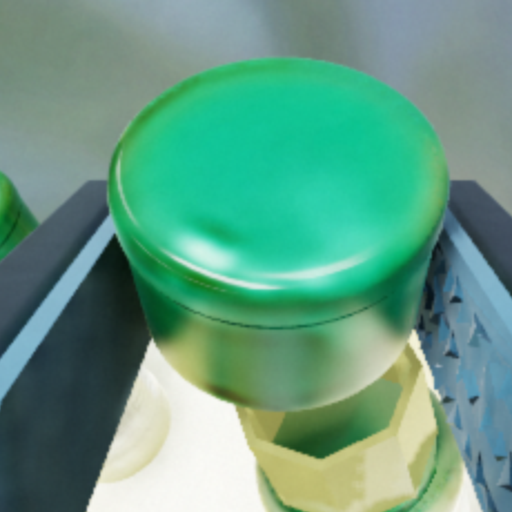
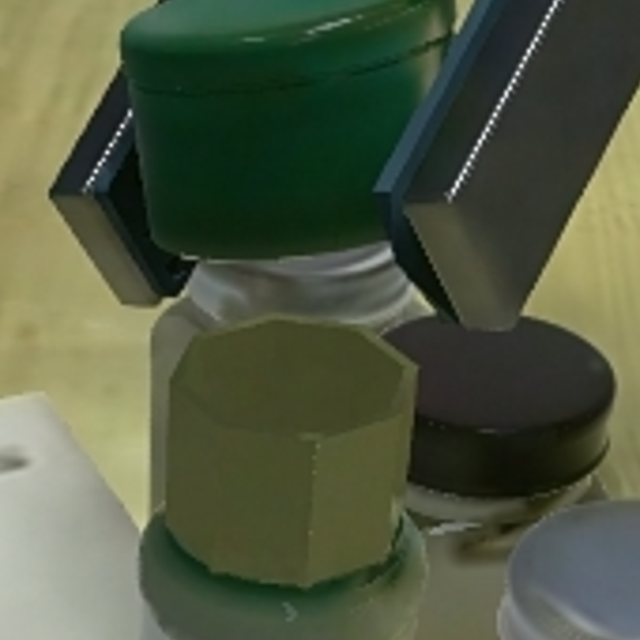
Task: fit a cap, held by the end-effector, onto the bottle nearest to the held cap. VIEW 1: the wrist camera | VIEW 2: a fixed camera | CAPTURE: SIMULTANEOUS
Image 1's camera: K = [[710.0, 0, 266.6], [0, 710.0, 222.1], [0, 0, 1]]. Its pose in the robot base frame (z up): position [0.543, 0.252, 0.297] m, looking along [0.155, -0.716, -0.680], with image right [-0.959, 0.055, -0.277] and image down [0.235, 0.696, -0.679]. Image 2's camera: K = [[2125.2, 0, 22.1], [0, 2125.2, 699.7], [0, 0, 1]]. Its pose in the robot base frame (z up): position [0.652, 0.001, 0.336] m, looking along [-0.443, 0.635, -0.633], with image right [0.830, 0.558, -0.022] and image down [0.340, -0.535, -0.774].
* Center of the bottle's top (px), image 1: [320, 374]
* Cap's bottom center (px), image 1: [280, 286]
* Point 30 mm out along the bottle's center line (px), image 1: [263, 237]
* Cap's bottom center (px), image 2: [307, 214]
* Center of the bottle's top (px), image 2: [294, 373]
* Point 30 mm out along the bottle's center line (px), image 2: [310, 128]
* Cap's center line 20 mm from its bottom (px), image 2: [286, 27]
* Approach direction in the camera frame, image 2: [0.02, 0.77, 0.63]
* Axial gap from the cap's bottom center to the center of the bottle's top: 20 mm
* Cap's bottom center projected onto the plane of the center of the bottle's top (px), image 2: [296, 376]
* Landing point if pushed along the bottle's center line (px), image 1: [317, 372]
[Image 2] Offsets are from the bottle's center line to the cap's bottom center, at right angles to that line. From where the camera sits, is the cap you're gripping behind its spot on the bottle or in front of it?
In front
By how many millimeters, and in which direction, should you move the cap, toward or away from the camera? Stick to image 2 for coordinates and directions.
1 mm away from the camera
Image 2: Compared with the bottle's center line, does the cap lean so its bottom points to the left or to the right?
Right
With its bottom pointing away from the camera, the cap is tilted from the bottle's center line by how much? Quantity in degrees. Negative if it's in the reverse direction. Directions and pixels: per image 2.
-10.9
